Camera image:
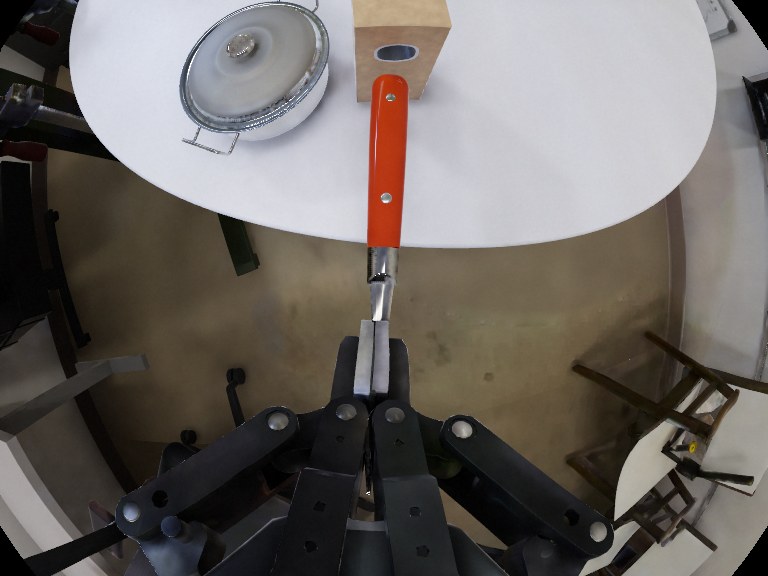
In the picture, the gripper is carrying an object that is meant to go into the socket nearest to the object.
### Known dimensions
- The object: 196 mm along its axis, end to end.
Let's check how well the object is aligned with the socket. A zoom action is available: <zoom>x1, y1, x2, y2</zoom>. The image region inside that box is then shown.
<zoom>280, 0, 500, 220</zoom>
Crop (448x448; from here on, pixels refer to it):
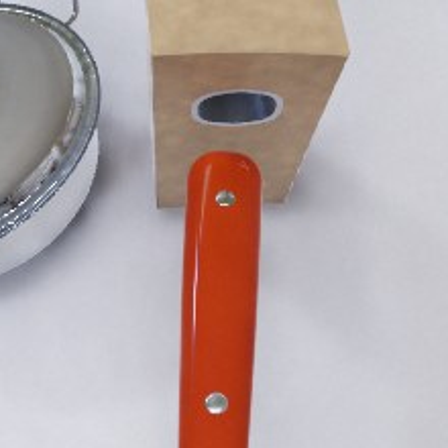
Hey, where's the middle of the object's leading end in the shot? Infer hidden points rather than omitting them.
(225, 156)
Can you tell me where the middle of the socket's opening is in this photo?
(237, 108)
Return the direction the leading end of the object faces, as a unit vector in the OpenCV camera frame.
[0.04, -1.00, 0.01]
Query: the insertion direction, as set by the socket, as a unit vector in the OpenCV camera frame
[-0.09, -0.98, -0.17]
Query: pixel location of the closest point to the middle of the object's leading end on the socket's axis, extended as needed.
(242, 146)
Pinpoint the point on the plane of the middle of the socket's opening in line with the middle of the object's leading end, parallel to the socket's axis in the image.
(221, 118)
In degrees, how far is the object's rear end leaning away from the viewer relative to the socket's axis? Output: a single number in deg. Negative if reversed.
-11
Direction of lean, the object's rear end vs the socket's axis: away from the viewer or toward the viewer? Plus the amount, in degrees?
toward, 11°
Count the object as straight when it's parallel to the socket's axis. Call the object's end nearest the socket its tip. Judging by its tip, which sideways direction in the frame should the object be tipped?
Left
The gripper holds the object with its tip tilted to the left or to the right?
The tip is tilted to the right.
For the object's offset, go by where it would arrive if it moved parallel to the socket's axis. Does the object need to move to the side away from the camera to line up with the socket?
No
